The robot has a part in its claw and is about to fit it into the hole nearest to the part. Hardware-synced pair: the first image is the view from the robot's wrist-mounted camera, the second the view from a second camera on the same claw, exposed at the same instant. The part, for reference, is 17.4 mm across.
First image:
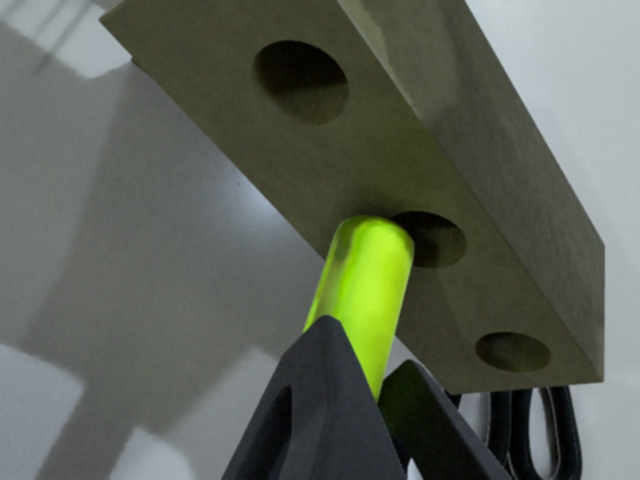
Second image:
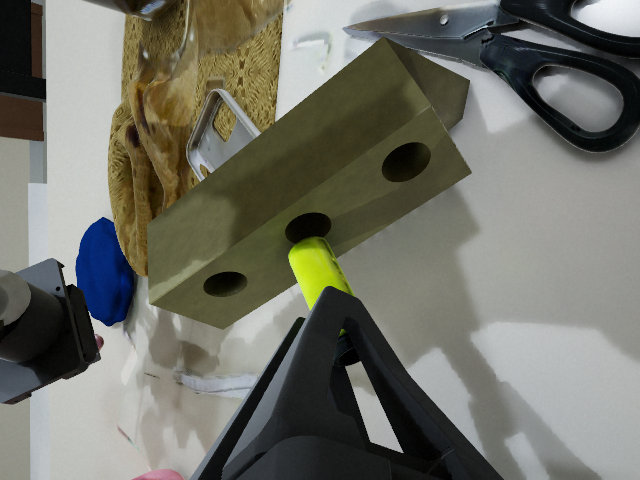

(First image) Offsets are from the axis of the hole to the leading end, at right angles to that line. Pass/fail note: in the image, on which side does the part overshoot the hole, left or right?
Left
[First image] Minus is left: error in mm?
-9.9 mm
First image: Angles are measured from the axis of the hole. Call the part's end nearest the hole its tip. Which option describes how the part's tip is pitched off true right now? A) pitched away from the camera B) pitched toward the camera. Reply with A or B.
B
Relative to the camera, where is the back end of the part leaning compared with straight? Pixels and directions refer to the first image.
Away from the camera
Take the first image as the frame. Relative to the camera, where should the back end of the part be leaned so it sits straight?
Toward the camera
